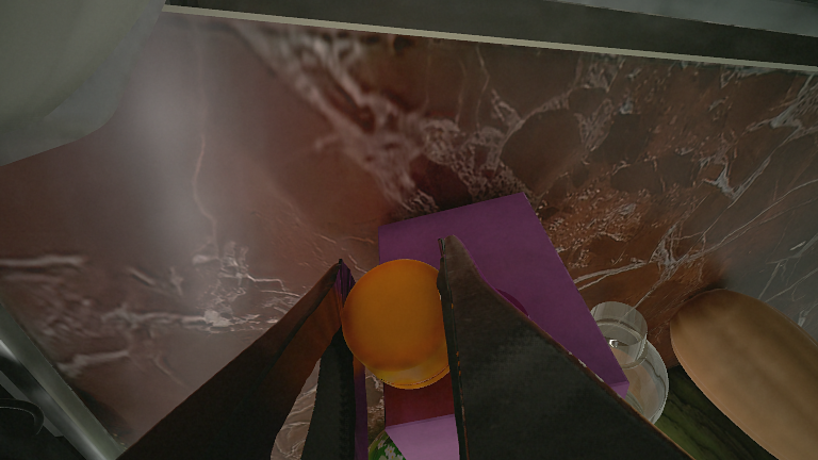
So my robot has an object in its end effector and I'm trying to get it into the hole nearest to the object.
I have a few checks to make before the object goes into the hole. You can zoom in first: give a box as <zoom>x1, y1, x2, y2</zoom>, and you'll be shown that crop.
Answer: <zoom>240, 70, 630, 460</zoom>
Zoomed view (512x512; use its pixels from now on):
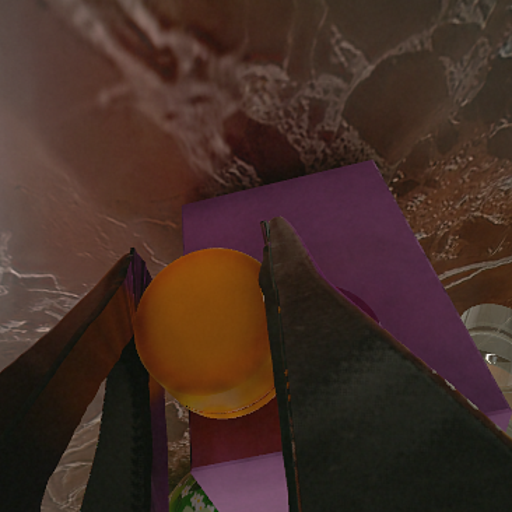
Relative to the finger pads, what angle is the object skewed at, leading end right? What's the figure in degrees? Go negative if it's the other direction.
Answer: -1
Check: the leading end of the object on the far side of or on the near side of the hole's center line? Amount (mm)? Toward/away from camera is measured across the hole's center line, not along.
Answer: near side, 2 mm
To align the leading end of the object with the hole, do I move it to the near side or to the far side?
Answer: far side
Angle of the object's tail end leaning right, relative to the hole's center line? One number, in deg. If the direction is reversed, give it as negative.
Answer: -4
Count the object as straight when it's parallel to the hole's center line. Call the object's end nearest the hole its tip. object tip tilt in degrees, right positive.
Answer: 4
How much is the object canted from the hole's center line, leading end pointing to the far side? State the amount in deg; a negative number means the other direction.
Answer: 10
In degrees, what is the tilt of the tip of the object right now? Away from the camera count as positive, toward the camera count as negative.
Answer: +10°
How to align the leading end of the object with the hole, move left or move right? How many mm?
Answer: right, 19 mm
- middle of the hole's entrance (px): [312, 338]
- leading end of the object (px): [227, 344]
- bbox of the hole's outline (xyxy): [245, 284, 383, 404]
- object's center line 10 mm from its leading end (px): [214, 326]
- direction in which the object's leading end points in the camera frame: [0.26, 0.58, 0.77]
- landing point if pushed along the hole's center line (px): [236, 367]
